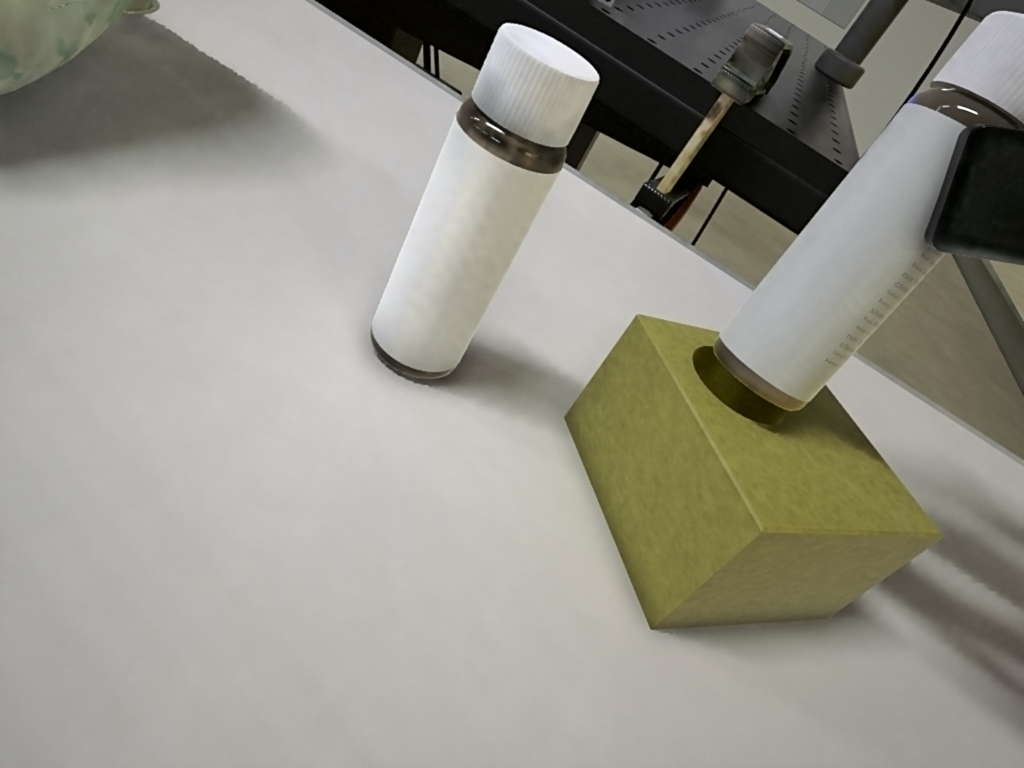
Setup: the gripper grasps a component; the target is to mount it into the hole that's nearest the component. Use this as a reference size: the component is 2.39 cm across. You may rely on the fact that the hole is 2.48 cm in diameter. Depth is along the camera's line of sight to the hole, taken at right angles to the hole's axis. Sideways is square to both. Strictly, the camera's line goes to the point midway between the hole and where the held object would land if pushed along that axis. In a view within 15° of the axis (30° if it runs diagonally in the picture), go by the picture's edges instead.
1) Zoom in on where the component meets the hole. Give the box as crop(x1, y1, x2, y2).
crop(444, 0, 1024, 580)
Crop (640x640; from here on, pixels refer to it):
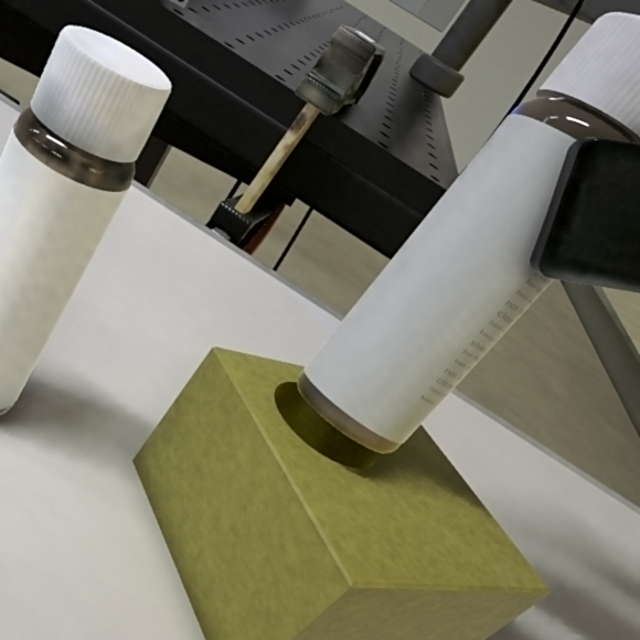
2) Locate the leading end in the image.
[340, 418]
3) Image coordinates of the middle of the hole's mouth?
[325, 423]
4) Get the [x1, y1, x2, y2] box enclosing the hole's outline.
[274, 381, 376, 468]
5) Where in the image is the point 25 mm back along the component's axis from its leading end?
[428, 317]
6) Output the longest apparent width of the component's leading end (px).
120
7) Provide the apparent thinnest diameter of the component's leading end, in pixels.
24
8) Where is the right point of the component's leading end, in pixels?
[389, 455]
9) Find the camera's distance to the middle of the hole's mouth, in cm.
16.5 cm
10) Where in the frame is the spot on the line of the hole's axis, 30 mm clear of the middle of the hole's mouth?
[426, 311]
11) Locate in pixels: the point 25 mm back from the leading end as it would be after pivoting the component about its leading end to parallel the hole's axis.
[427, 323]
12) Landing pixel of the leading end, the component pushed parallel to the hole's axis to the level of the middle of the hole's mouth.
[328, 432]
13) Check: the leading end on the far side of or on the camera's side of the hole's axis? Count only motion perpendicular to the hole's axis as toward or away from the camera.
Camera's side
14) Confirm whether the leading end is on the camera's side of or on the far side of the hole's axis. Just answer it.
Camera's side
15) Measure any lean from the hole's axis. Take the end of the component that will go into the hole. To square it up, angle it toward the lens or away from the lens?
Away from the lens
